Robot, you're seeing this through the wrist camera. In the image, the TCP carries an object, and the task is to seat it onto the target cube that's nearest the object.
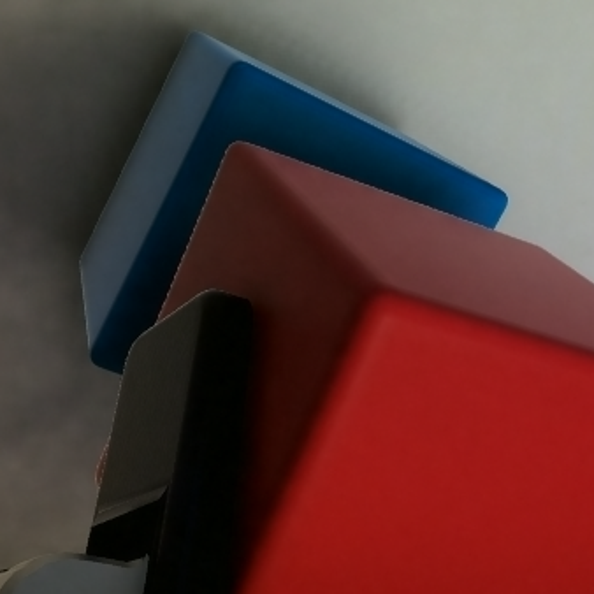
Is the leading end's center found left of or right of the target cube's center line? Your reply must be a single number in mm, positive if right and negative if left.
-1.9

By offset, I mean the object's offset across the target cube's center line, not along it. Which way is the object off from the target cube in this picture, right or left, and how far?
Left, 1.9 mm

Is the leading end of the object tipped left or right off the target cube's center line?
Left

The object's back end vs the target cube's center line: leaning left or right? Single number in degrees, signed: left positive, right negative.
-4

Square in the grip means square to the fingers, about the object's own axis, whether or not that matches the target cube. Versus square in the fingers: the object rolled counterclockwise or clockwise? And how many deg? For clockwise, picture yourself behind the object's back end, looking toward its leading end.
Counterclockwise, 5°

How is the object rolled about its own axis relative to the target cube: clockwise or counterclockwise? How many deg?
Counterclockwise, 5°

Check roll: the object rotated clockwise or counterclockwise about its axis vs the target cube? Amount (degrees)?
Counterclockwise, 5°

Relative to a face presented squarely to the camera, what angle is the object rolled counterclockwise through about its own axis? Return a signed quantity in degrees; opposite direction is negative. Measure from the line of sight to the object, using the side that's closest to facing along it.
34

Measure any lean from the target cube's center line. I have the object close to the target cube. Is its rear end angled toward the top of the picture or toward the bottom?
Bottom

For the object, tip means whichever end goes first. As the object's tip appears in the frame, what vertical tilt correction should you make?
Tip tilted down

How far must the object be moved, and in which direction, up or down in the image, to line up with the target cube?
5.1 mm up

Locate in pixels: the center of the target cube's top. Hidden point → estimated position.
(308, 279)

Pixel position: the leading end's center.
(326, 356)

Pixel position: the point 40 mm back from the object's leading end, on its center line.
(451, 530)

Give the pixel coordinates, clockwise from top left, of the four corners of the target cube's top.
(237, 57), (516, 198), (369, 469), (85, 365)

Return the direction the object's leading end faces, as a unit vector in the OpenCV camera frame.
[-0.33, -0.32, 0.89]

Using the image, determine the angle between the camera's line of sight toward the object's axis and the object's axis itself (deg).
33°

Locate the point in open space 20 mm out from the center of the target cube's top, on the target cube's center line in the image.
(345, 327)

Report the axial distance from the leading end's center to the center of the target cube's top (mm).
17.3 mm

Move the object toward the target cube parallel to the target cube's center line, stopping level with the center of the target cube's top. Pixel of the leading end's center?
(296, 311)

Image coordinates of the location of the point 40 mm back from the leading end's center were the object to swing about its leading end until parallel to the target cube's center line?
(428, 511)
